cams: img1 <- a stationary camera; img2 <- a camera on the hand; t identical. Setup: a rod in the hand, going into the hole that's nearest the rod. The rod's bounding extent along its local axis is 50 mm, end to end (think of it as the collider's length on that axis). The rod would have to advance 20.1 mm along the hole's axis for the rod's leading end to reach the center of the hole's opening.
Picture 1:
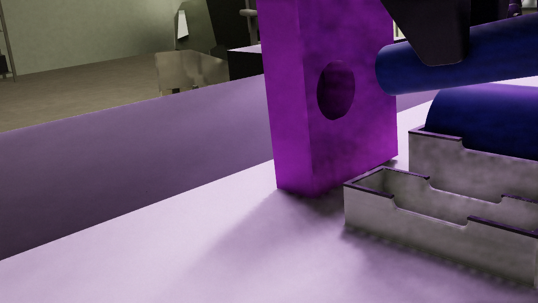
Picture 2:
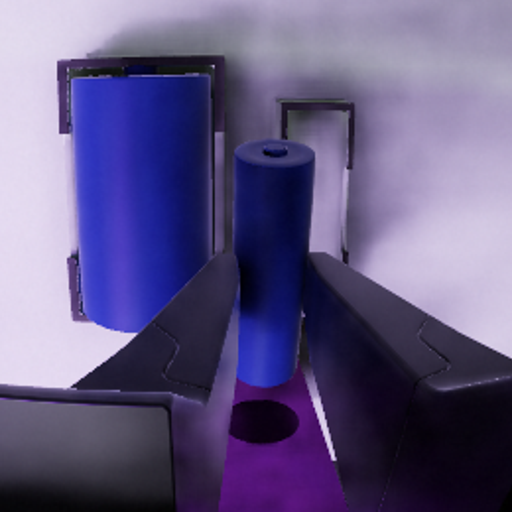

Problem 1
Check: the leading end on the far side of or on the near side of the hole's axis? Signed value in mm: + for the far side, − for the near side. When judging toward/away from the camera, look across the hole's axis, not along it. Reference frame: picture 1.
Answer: -1.2

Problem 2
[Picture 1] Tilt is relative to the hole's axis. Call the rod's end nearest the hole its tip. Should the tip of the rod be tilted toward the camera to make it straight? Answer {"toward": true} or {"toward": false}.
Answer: {"toward": true}

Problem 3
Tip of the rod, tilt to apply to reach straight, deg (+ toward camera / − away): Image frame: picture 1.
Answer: 3°
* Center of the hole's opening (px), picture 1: [336, 90]
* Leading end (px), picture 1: [389, 71]
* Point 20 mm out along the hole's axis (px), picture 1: [388, 96]
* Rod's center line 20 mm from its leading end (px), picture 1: [449, 60]
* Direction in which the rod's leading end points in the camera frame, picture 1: [-0.65, 0.04, 0.76]
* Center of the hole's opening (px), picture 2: [260, 420]
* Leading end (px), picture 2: [263, 366]
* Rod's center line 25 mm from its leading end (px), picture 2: [269, 270]
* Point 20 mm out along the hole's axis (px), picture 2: [263, 350]
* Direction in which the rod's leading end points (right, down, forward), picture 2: [0.02, 0.91, 0.40]
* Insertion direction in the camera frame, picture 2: [0.02, 0.98, 0.20]
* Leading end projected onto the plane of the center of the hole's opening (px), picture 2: [260, 438]
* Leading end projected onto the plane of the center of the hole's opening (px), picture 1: [336, 67]
